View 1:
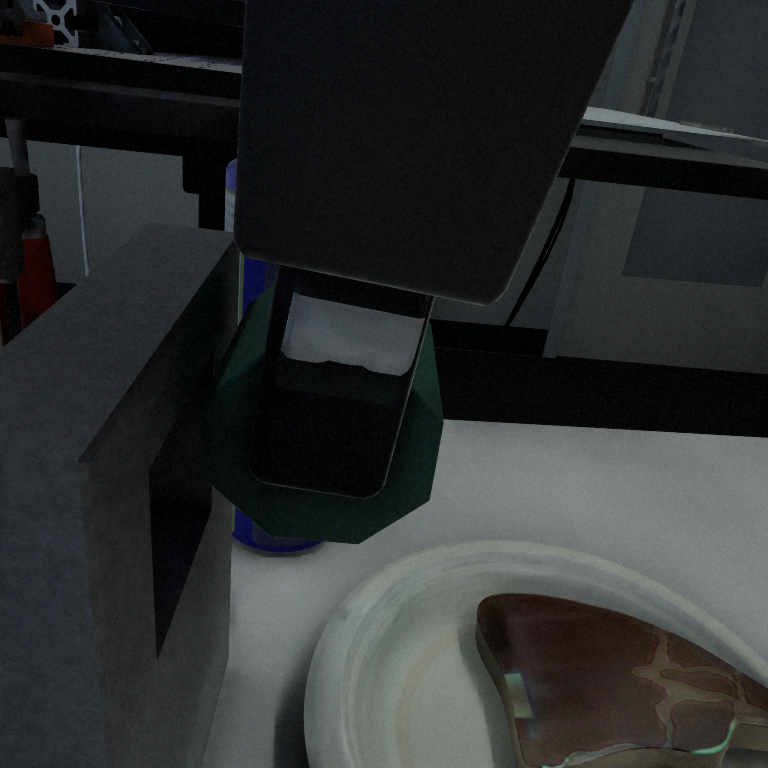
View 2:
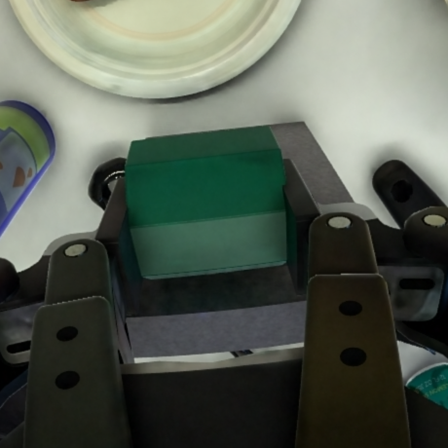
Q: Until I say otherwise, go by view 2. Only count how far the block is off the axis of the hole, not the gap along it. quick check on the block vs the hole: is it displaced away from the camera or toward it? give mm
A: toward the camera, 17 mm
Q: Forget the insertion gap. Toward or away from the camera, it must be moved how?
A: Away from the camera
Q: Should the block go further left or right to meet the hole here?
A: right
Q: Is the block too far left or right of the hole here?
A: left
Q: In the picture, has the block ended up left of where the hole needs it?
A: Yes
